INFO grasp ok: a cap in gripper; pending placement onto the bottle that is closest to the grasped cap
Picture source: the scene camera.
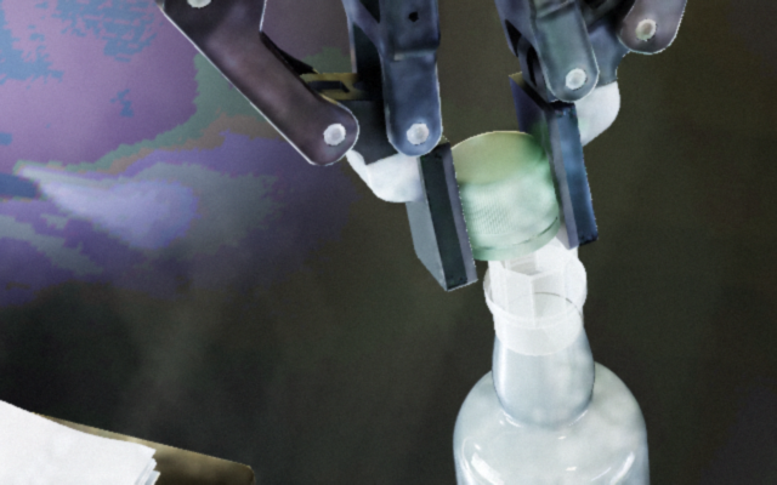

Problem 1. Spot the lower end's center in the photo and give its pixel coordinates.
(507, 231)
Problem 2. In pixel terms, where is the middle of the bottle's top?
(531, 248)
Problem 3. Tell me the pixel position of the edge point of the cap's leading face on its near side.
(508, 260)
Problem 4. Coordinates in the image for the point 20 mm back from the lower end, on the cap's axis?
(491, 157)
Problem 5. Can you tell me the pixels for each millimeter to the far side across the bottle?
3.0
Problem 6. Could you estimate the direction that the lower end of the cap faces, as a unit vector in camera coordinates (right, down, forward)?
[0.20, 0.83, 0.51]
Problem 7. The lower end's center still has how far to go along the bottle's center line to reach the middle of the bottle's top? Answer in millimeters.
9.7 mm
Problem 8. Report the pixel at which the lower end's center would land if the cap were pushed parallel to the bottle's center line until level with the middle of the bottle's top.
(510, 261)
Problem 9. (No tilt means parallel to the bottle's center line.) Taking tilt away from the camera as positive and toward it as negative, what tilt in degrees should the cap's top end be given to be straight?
-13.1°
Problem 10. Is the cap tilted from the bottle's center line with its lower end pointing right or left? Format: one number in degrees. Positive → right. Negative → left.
5.4
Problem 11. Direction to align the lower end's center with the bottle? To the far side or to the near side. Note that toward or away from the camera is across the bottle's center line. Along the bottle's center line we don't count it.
far side
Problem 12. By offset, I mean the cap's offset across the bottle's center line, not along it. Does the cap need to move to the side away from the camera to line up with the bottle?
Yes
